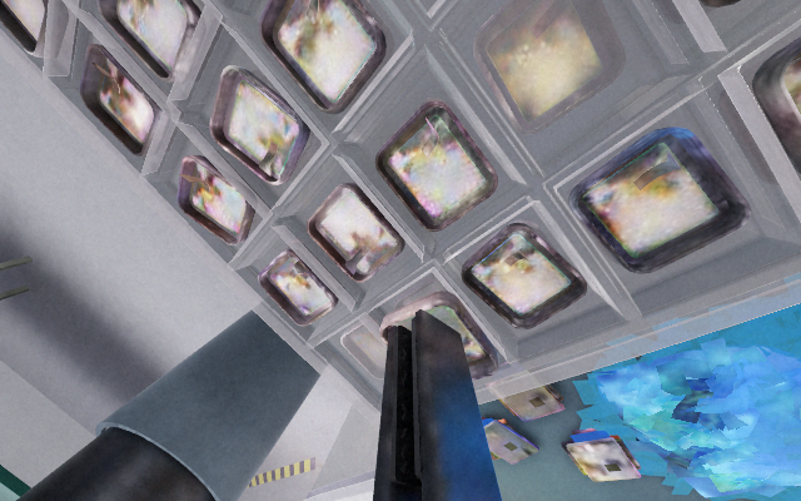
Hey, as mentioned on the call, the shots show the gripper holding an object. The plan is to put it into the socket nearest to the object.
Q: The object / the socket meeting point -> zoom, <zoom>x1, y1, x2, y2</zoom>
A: <zoom>240, 70, 590, 420</zoom>
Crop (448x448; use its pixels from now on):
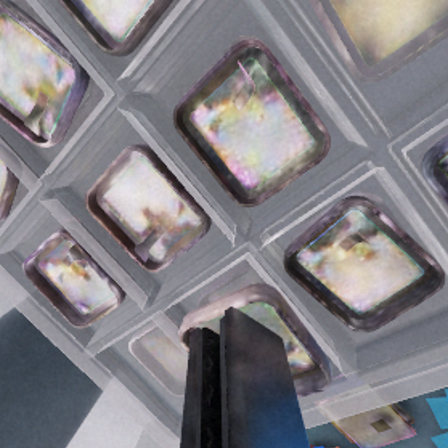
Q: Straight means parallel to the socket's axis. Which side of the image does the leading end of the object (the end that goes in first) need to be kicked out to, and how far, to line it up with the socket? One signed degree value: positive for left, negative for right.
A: -4.6°
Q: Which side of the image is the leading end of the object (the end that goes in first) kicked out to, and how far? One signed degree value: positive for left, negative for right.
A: 4.6°
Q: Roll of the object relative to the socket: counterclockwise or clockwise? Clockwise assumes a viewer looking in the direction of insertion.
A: clockwise
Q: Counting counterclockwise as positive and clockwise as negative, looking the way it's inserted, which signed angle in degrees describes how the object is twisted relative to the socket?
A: -6.5°
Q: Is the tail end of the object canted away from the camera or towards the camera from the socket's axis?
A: away
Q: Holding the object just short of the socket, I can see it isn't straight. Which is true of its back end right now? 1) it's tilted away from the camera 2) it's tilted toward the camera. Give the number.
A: 1
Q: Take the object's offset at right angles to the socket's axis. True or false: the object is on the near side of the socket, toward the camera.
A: True
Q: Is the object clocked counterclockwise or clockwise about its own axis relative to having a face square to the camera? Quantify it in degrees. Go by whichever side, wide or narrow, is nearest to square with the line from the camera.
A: counterclockwise, 35.6°
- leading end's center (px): (255, 340)
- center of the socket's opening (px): (248, 344)
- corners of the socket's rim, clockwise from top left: (158, 313), (245, 258), (347, 378), (250, 413)
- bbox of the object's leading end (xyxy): [177, 274, 335, 391]
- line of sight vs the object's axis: 46.8°
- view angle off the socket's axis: 42.6°
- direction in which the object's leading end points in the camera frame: [0.19, -0.48, 0.86]
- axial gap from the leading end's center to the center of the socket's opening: 14.0 mm
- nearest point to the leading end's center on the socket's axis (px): (243, 369)
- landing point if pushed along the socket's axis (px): (259, 316)
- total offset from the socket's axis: 16.0 mm
